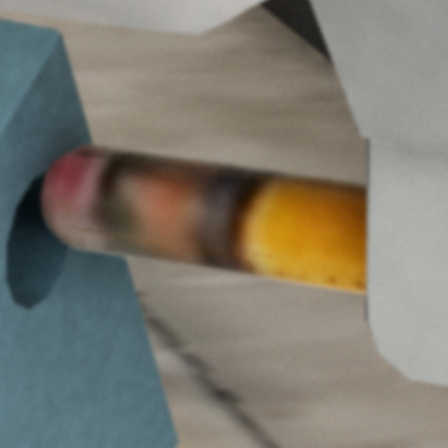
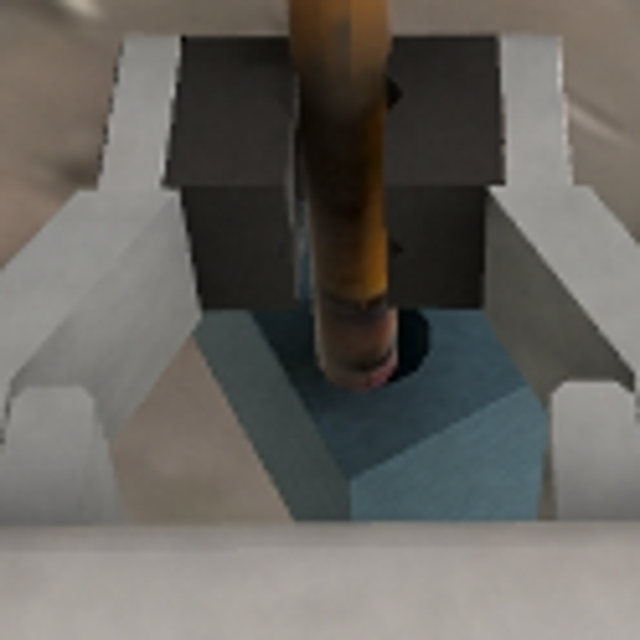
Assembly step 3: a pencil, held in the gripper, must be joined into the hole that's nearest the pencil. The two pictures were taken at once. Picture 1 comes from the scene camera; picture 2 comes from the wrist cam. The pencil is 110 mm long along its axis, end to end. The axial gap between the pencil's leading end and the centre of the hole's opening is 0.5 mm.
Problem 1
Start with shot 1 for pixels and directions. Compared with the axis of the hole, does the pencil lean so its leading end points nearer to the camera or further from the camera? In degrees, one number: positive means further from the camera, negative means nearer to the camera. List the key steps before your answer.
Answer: If it were straight, the pencil would be seen about 65° from end-on
It's seen about 63° from end-on
Its tail end leans 65 - 63 = 2° nearer to the camera, so its leading end points further from the camera
Answer: +2

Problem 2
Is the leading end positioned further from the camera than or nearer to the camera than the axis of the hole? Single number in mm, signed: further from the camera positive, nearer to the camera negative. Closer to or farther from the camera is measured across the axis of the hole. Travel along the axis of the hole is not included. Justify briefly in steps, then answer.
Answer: Shot 1: leading end at [58, 193], hole at [39, 239]
Shot 2: leading end at [358, 364], hole at [379, 338]
Let g be the gap along the axis, d the offset away from shot 1's camera, and s the offset downward in shot 1
s ≈ -3.9 mm
In shot 1 it looks 0.7 mm out along the axis: 0.9 g + 0.43 d = 0.7
In shot 2 it looks -2.2 mm across the axis (right is positive): -0.9 d + 0.43 s = -2.2
Solving: g = 0.5 mm, d = 0.6 mm
Answer: +0.6

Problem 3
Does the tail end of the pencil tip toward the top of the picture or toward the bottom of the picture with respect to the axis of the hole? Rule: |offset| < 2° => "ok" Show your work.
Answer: Leading end at [58, 193]
20 mm back along its center line: [288, 227]
If it were straight, that would be at [289, 241]
The difference has a component of 13.9 px toward the top of the picture
At about 13.04 px/mm, that's 13.9 / 13.04 = 1.1 mm
Its tail end leans asin(1.1 / 20) = 3° that way, so its leading end points toward the bottom of the picture
Answer: Up

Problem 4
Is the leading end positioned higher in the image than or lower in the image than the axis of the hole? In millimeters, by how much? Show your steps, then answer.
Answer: Leading end at [58, 193], hole at [39, 239]
Gap along the axis ≈ 0.5 mm
Pushed straight in, it lands at [53, 191]
Its miss has a component of 49.7 px toward the top of the picture
Scale that way ≈ 12.64 px/mm
Offset = 49.7 / 12.64 = 3.9 mm
Answer: Higher, 3.9 mm
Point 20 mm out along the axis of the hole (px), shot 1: [269, 289]
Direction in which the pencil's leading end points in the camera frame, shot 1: [-0.88, -0.14, 0.45]
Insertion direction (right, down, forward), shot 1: [-0.89, -0.20, 0.42]
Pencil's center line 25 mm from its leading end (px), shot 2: [351, 228]
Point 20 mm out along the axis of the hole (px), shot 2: [373, 222]
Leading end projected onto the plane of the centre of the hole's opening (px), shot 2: [358, 366]

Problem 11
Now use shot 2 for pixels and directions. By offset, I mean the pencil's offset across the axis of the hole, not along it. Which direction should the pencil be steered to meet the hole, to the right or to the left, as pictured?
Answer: It should be steered to the right.

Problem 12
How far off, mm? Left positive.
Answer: 2.3 mm
